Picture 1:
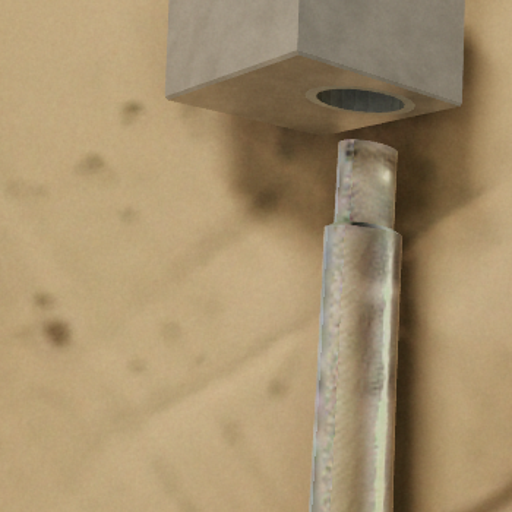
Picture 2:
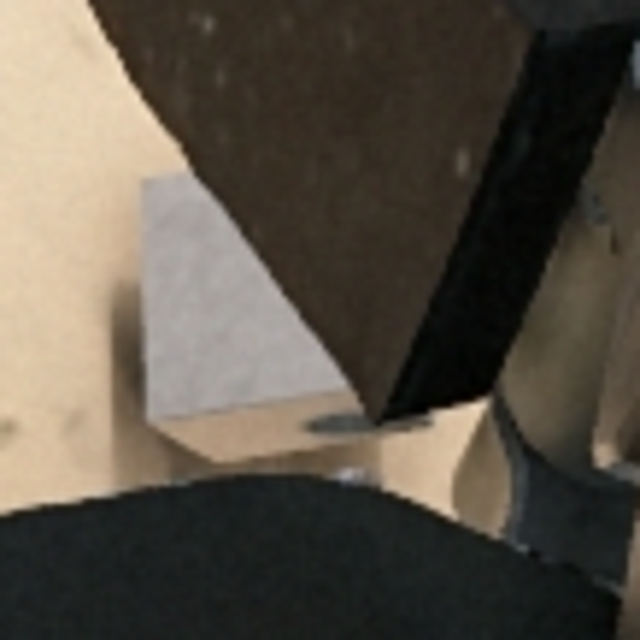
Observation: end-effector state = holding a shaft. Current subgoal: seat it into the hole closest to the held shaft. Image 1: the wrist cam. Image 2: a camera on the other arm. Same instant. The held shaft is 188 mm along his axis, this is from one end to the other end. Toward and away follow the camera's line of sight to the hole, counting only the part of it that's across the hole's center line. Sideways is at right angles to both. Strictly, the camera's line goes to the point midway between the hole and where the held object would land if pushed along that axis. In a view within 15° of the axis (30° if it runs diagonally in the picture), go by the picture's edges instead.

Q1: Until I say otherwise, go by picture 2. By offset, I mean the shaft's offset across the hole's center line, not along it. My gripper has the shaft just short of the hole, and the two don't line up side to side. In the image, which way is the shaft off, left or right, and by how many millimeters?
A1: Right, 1.4 mm

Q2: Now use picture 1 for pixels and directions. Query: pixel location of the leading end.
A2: (368, 146)

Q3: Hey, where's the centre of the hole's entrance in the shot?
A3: (361, 101)

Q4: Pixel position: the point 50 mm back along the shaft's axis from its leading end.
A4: (356, 413)

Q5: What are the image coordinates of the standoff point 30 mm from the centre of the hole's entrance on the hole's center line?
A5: (356, 259)

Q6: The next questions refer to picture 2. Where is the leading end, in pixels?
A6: (357, 475)

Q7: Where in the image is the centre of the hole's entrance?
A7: (348, 424)

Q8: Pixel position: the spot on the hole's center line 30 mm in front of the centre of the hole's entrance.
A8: (351, 604)

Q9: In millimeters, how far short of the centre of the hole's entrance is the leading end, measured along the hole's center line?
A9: 8.6 mm

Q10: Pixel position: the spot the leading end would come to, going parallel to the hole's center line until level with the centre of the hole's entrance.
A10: (356, 424)

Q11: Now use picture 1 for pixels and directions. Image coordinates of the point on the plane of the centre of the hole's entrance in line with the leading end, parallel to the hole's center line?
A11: (369, 101)

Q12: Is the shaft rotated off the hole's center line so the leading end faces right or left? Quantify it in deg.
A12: right, 1°
